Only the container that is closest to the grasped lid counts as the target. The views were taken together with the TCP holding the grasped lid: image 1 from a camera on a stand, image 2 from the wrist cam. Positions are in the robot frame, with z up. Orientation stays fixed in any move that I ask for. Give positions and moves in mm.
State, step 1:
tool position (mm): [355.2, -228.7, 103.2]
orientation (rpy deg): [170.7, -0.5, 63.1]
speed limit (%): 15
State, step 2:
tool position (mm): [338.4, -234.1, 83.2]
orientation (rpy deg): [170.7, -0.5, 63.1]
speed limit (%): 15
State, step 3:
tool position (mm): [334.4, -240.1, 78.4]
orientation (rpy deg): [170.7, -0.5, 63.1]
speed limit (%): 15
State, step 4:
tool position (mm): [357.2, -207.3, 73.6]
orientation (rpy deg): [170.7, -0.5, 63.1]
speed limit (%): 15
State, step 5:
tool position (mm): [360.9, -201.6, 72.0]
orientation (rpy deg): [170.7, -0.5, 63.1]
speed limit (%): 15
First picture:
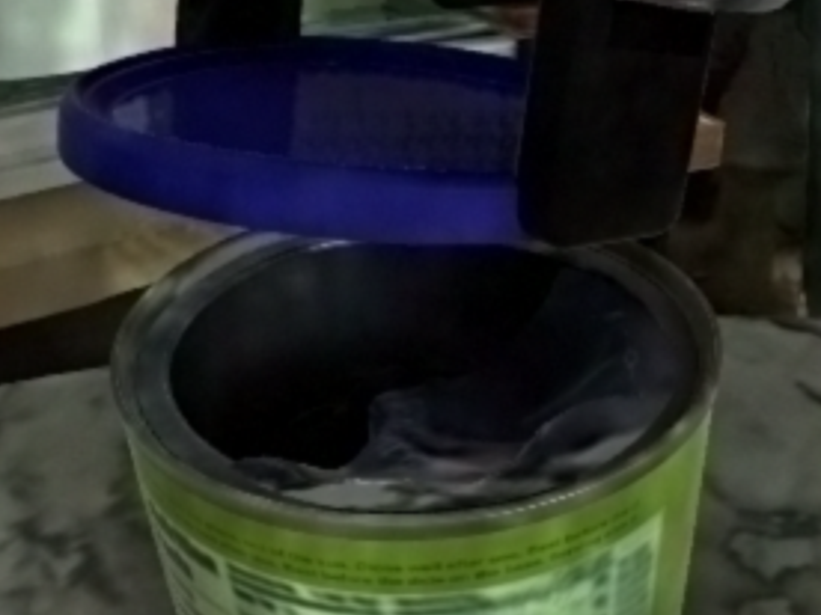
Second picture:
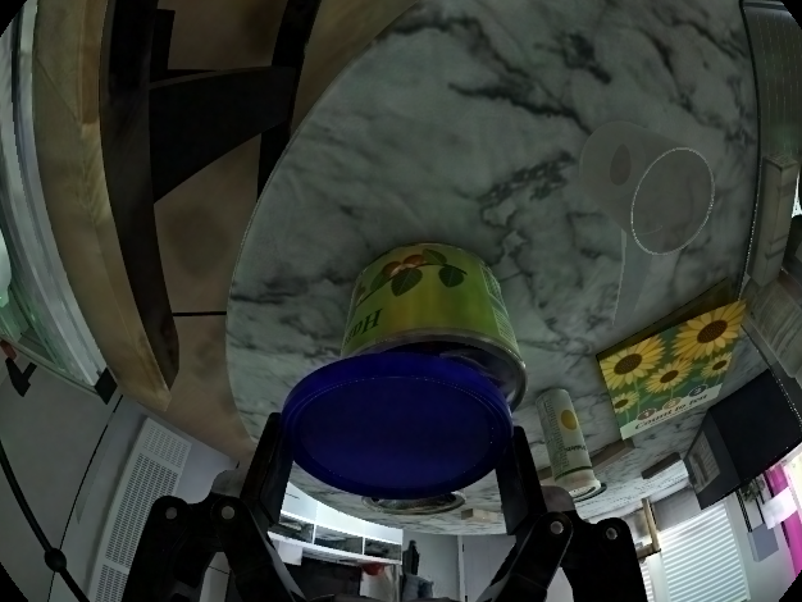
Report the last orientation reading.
[170.7, -0.5, 63.1]

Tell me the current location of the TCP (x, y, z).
[360.9, -201.6, 72.0]

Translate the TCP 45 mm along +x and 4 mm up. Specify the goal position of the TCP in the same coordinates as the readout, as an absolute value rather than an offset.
[405.9, -201.6, 76.0]

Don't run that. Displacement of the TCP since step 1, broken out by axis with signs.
[5.7, 27.1, -31.2]

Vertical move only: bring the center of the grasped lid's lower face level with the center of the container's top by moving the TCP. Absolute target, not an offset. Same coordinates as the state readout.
[360.9, -201.6, 51.7]
